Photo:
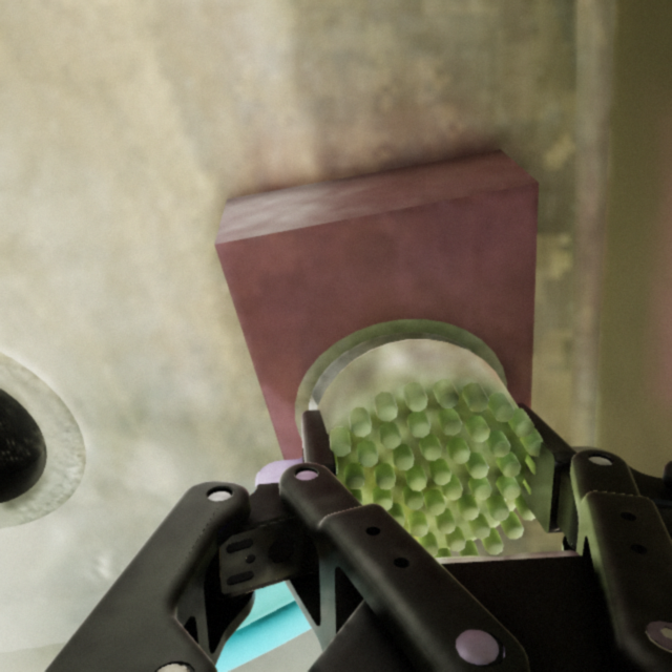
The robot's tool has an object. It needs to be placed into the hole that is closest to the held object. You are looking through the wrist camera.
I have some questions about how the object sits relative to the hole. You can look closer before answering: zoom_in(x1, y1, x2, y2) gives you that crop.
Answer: zoom_in(240, 250, 570, 580)
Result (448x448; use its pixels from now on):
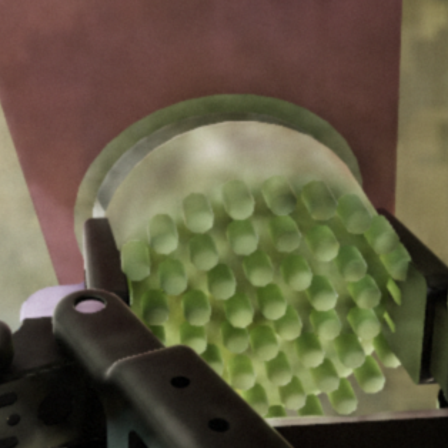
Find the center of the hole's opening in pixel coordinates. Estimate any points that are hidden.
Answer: [218, 216]
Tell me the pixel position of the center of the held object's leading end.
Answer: [229, 229]
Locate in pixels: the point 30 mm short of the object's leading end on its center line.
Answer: [257, 316]
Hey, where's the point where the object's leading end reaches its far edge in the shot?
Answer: [252, 320]
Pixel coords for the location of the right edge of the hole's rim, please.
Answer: [343, 186]
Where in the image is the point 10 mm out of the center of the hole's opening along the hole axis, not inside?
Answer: [225, 244]
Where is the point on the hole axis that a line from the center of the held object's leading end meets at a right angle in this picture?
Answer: [225, 245]
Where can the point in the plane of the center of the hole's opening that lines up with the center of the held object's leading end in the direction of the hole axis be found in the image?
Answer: [221, 200]
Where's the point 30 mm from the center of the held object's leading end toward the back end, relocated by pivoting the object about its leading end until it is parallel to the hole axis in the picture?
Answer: [255, 329]
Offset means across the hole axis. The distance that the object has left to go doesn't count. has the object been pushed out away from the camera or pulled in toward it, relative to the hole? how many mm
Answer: pulled in toward the camera, 5 mm
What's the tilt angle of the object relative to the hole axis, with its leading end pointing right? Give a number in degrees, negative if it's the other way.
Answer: -2
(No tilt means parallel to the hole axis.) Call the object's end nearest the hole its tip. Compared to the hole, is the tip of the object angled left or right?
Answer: Left.
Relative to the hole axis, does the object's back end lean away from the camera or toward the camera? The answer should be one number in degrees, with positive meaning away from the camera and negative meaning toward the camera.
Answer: -7
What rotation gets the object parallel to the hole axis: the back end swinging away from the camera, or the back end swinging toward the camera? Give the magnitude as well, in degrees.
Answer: away, 7°
